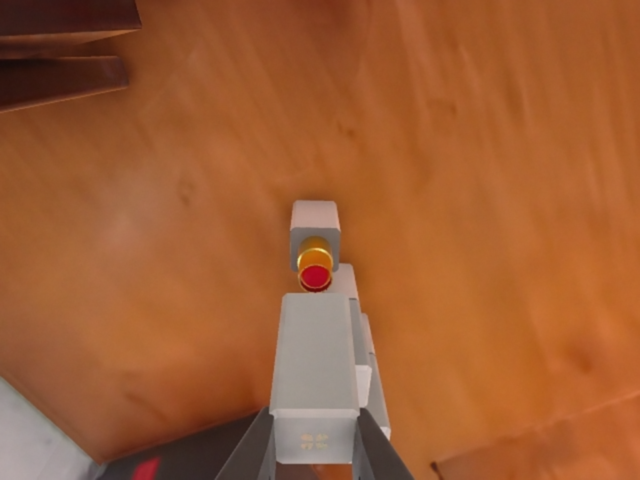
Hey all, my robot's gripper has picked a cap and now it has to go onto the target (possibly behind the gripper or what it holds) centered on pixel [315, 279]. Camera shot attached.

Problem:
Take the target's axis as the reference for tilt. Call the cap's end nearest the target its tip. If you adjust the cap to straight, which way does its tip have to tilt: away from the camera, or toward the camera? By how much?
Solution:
Away from the camera, 6 degrees
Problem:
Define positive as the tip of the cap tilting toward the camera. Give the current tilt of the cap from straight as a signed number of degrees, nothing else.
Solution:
6
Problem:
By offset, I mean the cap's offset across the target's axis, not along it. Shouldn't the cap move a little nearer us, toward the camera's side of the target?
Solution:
Yes
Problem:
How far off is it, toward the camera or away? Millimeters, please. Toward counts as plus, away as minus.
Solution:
-2 mm
